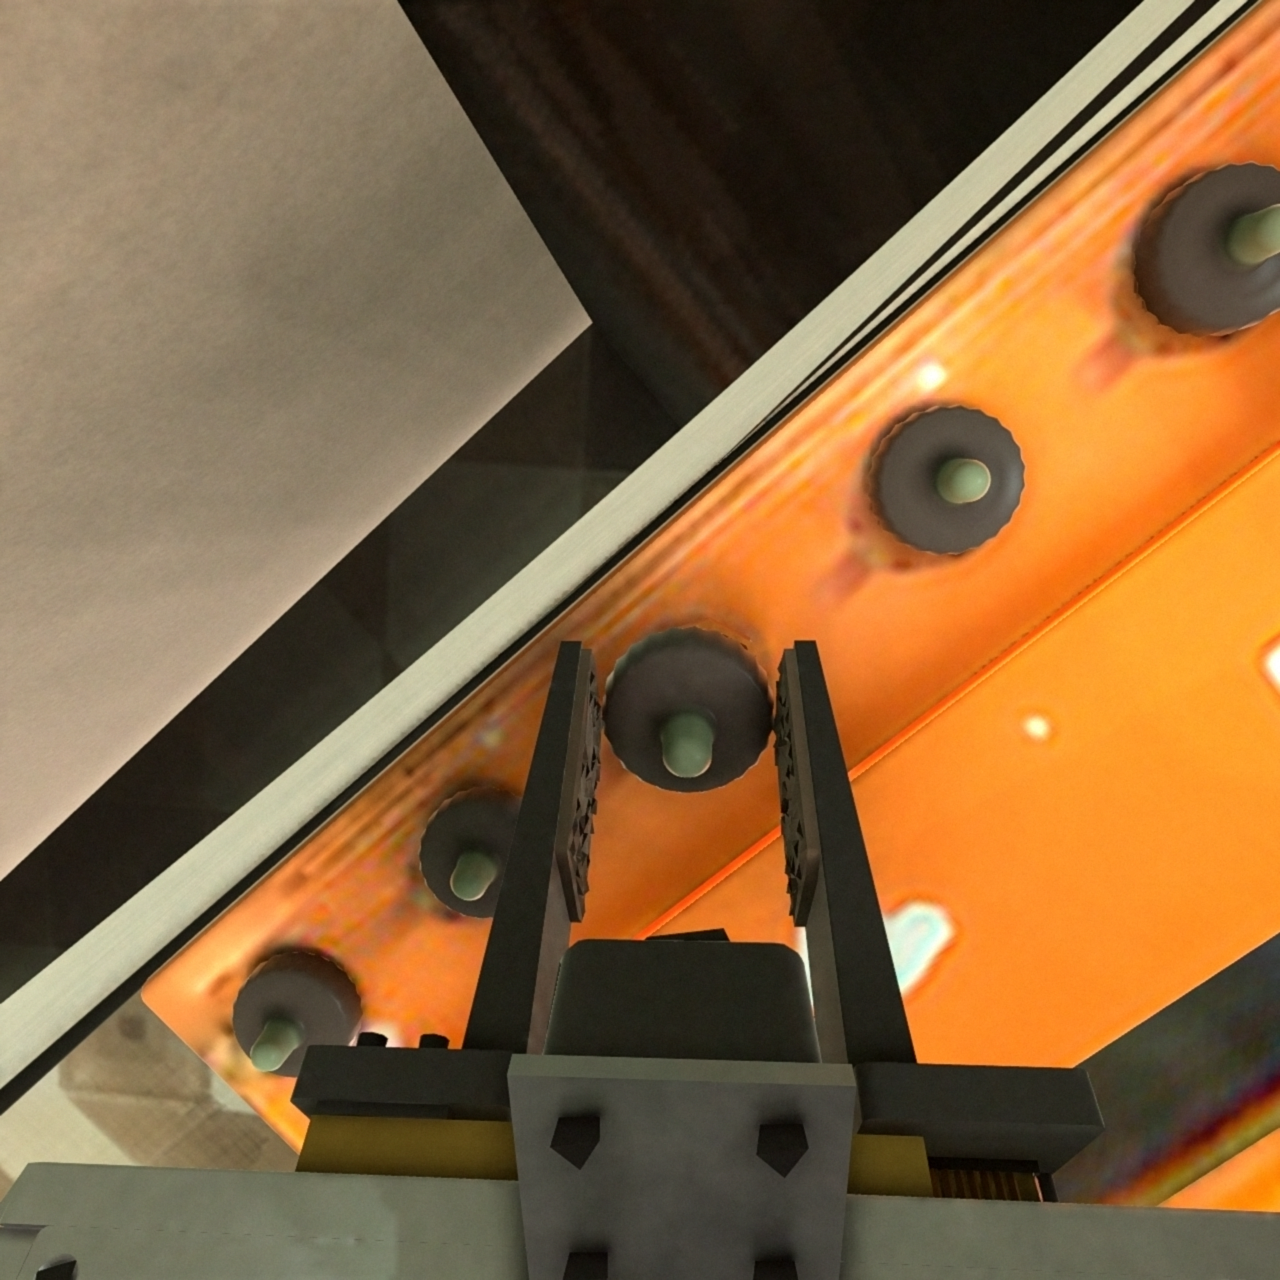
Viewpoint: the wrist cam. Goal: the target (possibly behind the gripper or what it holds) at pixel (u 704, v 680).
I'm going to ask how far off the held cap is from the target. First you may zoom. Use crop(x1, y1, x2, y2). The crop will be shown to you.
crop(530, 510, 860, 840)
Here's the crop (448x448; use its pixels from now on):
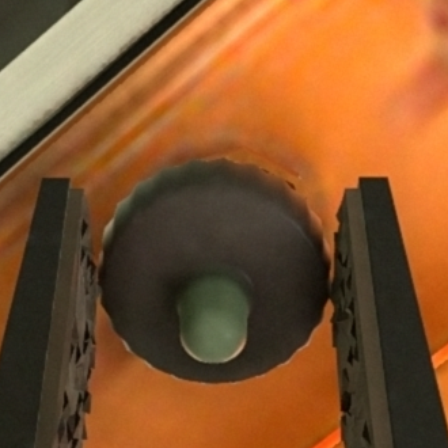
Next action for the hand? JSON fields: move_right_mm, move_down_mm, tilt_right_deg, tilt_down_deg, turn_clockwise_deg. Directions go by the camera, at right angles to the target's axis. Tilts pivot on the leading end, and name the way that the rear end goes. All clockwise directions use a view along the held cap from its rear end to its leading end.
{"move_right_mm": 4.1, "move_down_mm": 3.4, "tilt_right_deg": 0, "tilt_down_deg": -13, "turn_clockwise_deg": 0}
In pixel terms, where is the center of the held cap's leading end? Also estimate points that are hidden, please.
(214, 260)
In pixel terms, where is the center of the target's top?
(237, 231)
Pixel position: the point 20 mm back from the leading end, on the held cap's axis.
(213, 327)
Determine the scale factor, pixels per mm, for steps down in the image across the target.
5.2
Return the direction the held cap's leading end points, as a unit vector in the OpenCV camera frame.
[0.06, -0.40, 0.91]
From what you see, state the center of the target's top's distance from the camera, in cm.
21.0 cm
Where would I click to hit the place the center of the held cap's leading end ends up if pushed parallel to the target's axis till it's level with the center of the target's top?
(215, 213)
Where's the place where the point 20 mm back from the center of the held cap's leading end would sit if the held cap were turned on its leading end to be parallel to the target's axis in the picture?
(213, 297)
